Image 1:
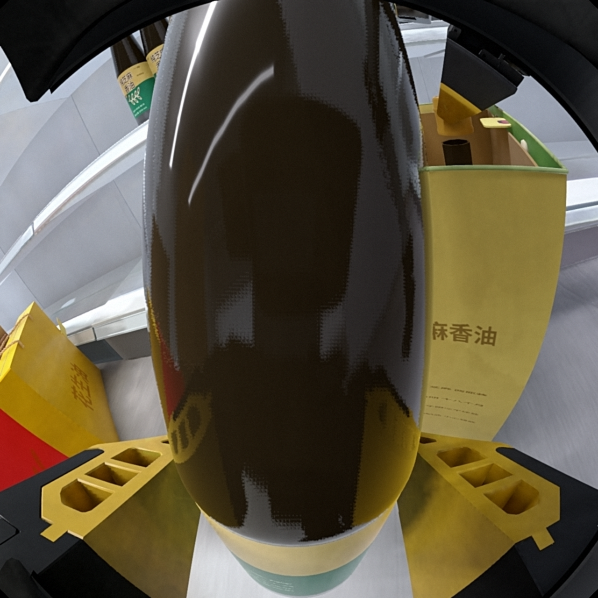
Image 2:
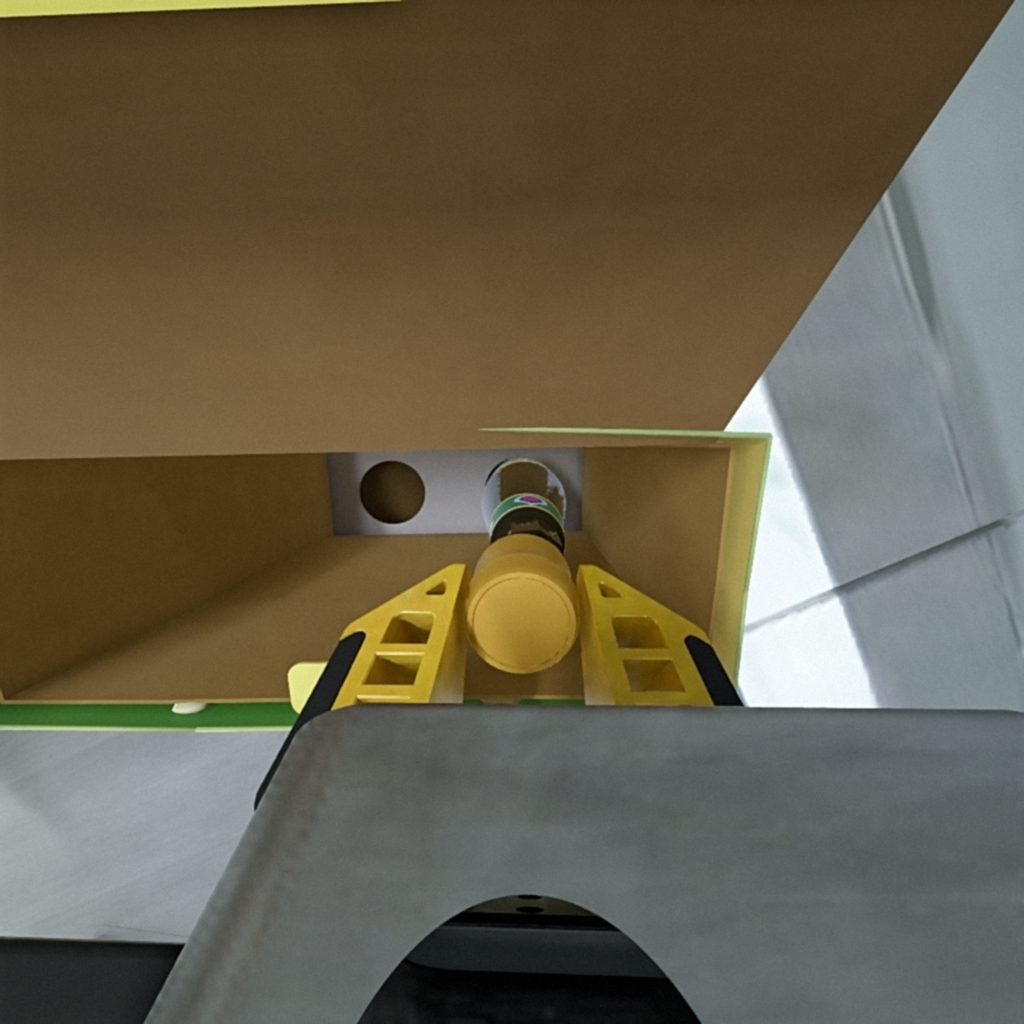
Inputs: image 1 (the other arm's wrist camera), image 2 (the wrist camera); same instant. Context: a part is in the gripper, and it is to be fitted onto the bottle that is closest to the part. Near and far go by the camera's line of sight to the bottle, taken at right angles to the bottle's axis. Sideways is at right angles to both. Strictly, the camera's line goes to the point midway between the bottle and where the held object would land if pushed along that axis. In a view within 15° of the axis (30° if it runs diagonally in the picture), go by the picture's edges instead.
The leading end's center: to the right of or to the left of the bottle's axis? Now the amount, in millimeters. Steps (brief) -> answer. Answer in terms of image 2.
Leading end at x=522, y=579, bottle at x=529, y=564
Gap along the axis ≈ 10.3 mm
Pushed straight on, it lands at x=522, y=570
Its miss has a component of 8.1 px to the left
Scale that way ≈ 2.63 px/mm
Offset = 8.1 / 2.63 = 3.1 mm
So: 3.1 mm left

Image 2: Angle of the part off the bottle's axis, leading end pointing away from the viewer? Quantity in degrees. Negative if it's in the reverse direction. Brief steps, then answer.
Leading end at x=522, y=579
30 mm back along its center line: x=521, y=617
If it were straight, that would be at x=523, y=616
The difference has a component of 1.2 px away from the viewer
At about 3.34 px/mm, that's 1.2 / 3.34 = 0.4 mm
Its rear end leans asin(0.4 / 30) = 1° that way, so its leading end points toward the viewer
So: -1

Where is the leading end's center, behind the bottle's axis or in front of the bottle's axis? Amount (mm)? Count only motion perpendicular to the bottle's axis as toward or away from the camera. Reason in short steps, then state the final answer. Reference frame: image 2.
Image 2: leading end at x=522, y=579, bottle at x=529, y=564
Image 1: leading end at x=455, y=131, bottle at x=455, y=142
Let g be the gap along the axis, d the offset away from image 2's camera, and s the offset to the right in image 2
s ≈ -3.1 mm
In image 2 it looks 5.1 mm out along the axis: 0.31 g + 0.95 d + 0.03 s = 5.1
In image 1 it looks 9.4 mm out along the axis: 0.98 g + 0.01 d + 0.22 s = 9.4
Solving: g = 10.3 mm, d = 2.1 mm
So: 2.1 mm behind

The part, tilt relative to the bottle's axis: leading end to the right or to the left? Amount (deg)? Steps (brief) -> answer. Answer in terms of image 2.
Leading end at x=522, y=579
30 mm back along its center line: x=521, y=617
If it were straight, that would be at x=523, y=616
The difference has a component of 2.3 px to the left
At about 3.56 px/mm, that's 2.3 / 3.56 = 0.6 mm
Its rear end leans asin(0.6 / 30) = 1° that way, so its leading end points to the right
So: 1° right
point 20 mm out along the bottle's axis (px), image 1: x=451, y=121
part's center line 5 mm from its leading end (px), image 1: x=454, y=126
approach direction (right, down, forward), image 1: [0.34, 0.74, 0.58]
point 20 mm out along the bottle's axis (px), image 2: x=531, y=583
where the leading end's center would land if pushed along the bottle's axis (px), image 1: x=457, y=142

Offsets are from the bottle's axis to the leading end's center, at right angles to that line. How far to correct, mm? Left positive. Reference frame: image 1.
2.2 mm

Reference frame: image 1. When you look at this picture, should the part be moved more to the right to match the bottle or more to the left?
left
